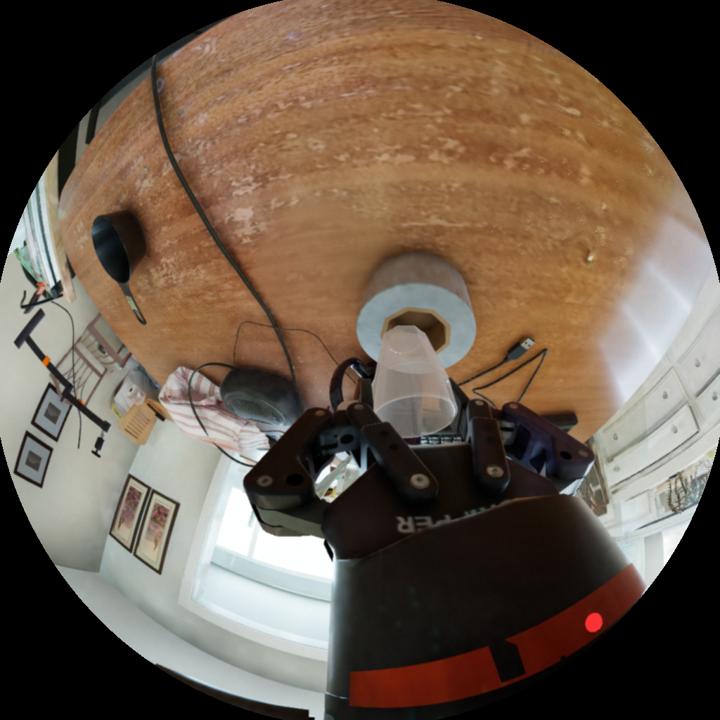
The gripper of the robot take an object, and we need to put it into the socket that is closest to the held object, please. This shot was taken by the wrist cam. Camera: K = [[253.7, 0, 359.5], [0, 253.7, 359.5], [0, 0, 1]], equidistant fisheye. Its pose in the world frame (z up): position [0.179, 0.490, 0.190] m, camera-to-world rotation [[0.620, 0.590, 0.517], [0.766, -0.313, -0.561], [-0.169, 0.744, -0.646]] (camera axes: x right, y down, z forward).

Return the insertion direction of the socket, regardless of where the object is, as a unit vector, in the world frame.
[0.00, 0.00, -1.00]
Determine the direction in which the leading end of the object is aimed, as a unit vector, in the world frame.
[-0.08, -0.14, -0.99]
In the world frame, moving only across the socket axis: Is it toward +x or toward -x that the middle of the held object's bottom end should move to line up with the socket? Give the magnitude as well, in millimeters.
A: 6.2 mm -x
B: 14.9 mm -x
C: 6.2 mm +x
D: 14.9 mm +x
C
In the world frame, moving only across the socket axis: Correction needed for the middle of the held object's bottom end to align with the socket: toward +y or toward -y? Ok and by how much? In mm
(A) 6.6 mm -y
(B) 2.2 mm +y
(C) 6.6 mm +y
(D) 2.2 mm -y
C
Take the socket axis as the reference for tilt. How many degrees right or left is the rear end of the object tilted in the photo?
9° right.
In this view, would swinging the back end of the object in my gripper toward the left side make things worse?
No
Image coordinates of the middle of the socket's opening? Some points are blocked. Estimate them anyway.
x=416, y=335
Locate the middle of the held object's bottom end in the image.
x=403, y=341
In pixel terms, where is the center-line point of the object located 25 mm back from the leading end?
x=407, y=367
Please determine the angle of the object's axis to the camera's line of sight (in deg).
44
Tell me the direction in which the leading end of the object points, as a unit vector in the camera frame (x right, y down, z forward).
[0.01, -0.74, 0.67]
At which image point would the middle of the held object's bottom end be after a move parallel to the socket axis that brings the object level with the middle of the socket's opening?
x=404, y=333
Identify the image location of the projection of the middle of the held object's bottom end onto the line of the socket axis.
x=415, y=343
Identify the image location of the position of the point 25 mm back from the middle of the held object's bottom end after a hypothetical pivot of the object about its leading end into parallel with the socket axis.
x=401, y=368
